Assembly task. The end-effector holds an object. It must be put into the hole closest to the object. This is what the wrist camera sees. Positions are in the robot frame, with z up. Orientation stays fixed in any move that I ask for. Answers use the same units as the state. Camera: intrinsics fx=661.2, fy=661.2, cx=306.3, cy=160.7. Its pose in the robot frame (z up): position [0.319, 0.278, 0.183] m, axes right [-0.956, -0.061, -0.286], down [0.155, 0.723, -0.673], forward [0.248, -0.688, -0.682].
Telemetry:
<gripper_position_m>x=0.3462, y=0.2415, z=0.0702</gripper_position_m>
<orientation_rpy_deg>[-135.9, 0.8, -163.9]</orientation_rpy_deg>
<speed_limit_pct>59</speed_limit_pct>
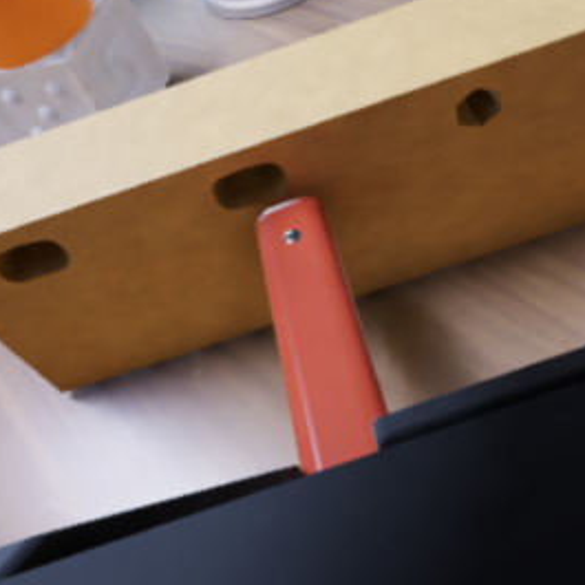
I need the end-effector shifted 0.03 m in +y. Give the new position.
x=0.3462, y=0.2715, z=0.0702
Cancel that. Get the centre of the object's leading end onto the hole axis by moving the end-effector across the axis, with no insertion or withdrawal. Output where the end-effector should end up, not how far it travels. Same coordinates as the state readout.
x=0.3522, y=0.2431, z=0.0801
